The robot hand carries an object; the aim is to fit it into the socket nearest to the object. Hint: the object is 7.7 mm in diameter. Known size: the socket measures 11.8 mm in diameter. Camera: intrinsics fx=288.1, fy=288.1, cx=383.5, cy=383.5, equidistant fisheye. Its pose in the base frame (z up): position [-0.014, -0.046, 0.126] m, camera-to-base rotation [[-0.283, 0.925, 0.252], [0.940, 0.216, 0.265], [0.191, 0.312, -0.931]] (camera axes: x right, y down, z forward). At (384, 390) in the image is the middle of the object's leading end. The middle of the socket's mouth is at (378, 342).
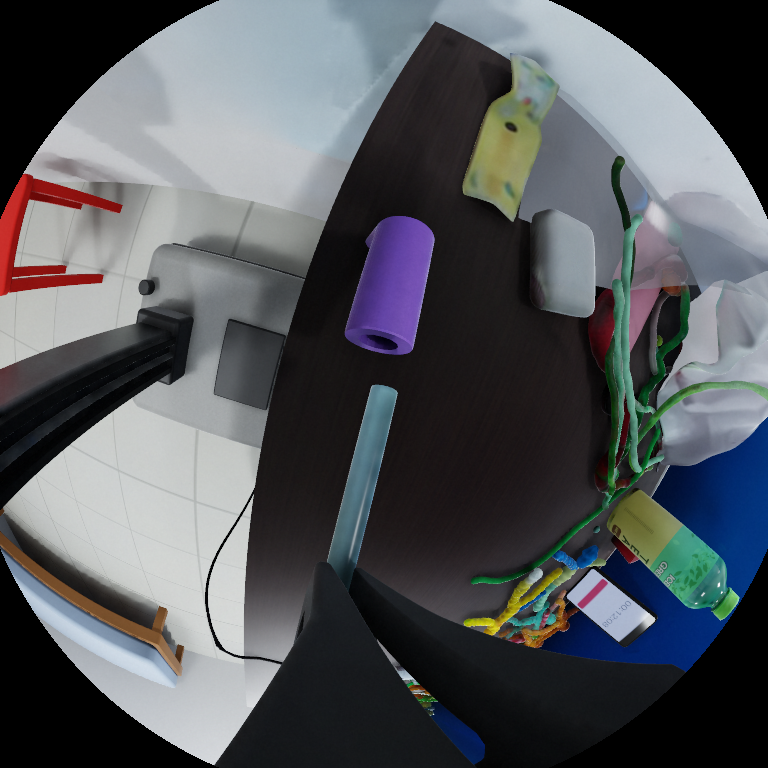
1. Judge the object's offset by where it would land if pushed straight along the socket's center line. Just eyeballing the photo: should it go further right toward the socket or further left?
It should go further left.
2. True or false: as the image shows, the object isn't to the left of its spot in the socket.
True
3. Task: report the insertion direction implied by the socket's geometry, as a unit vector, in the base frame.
[-0.91, 0.05, -0.42]
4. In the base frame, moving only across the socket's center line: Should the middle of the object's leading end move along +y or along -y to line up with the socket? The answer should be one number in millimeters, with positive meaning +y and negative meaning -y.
-5.1
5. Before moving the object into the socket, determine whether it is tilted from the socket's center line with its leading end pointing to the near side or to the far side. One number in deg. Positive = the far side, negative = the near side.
9
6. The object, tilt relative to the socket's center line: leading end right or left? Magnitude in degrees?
1° right
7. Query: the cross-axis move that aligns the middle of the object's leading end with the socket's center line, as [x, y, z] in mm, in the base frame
[-0.4, -5.1, 0.4]
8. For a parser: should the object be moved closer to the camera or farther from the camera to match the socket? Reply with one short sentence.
It should be moved closer to the camera.
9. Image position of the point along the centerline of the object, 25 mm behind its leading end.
(362, 477)
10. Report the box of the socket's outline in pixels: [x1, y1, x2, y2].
[358, 334, 398, 349]
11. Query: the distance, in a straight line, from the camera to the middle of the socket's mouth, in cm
8.3 cm
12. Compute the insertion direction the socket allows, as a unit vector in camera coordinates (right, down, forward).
[0.22, -0.96, 0.17]
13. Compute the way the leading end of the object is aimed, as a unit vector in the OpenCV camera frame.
[0.23, -0.92, 0.33]
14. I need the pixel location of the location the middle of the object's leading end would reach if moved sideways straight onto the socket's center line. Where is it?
(367, 385)
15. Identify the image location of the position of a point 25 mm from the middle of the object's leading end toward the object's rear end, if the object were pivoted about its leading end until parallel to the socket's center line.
(364, 476)
